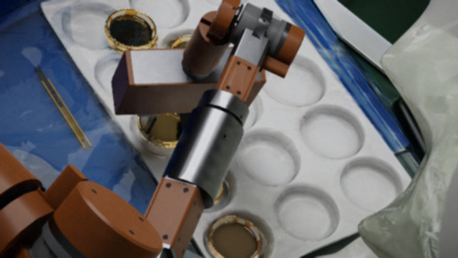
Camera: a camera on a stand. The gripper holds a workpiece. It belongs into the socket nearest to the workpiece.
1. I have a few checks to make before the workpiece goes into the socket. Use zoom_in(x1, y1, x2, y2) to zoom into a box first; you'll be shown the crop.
zoom_in(80, 70, 230, 220)
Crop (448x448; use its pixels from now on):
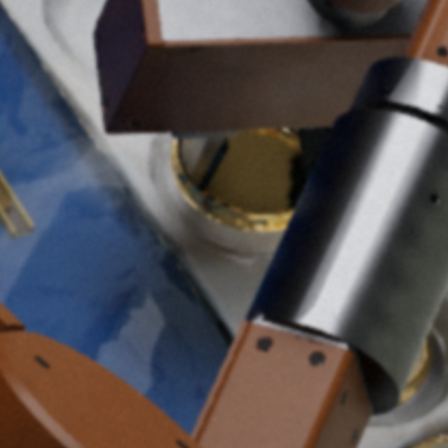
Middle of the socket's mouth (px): (250, 169)
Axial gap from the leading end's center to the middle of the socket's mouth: 10.6 mm
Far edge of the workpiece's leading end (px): (269, 116)
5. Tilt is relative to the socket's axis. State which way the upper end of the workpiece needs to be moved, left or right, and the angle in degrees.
Right, 3 degrees
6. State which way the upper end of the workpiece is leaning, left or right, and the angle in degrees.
Left, 3 degrees
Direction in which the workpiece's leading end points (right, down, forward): [-0.18, 0.66, 0.73]
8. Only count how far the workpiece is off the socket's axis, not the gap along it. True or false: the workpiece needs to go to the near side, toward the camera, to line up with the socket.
False
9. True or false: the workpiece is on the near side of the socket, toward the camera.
True
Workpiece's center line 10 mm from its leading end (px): (254, 156)
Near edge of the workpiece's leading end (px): (232, 230)
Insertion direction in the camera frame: [-0.22, 0.60, 0.77]
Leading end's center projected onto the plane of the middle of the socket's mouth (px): (246, 188)
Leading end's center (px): (251, 172)
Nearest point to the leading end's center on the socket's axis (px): (255, 153)
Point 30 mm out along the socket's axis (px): (264, 124)
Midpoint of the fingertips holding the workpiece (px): (251, 156)
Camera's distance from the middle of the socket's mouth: 187.8 cm
